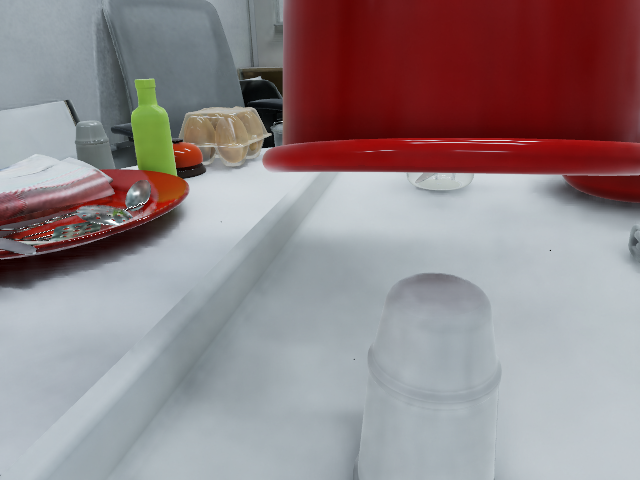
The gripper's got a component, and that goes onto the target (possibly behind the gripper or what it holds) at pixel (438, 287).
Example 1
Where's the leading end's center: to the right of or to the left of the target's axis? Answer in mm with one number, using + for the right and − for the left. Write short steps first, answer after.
Leading end at (443, 173), target at (438, 287)
Gap along the axis ≈ 30.7 mm
Pushed straight on, it lands at (436, 282)
Its miss has a component of 1.7 px to the left
Scale that way ≈ 3.75 px/mm
Offset = 1.7 / 3.75 = 0.5 mm
Answer: -0.5

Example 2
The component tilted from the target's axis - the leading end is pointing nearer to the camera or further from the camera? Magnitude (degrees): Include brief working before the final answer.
If it were straight, the component would be seen about 77° from end-on
It's seen about 90° from end-on
Its upper end leans 90 - 77 = 13° further from the camera, so its leading end points nearer to the camera
Answer: nearer, 13°

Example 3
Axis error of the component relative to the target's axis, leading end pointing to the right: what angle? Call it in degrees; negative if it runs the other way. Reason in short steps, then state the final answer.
Leading end at (443, 173)
30 mm back along its center line: (449, 50)
If it were straight, that would be at (451, 46)
The difference has a component of 2.6 px to the left
At about 4.34 px/mm, that's 2.6 / 4.34 = 0.6 mm
Its upper end leans asin(0.6 / 30) = 1° that way, so its leading end points to the right
Answer: 1

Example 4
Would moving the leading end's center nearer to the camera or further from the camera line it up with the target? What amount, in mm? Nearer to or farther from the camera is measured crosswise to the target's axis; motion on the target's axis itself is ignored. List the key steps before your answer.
Leading end at (443, 173), target at (438, 287)
Gap along the axis ≈ 30.7 mm
Pushed straight on, it lands at (436, 282)
Its miss has a component of 5.6 px further from the camera
Scale that way ≈ 1.62 px/mm
Offset = 5.6 / 1.62 = 3.5 mm
Answer: nearer, 3.5 mm
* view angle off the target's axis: 63°
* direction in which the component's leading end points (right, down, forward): [-0.01, 0.99, 0.15]
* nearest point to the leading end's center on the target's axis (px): (445, 177)
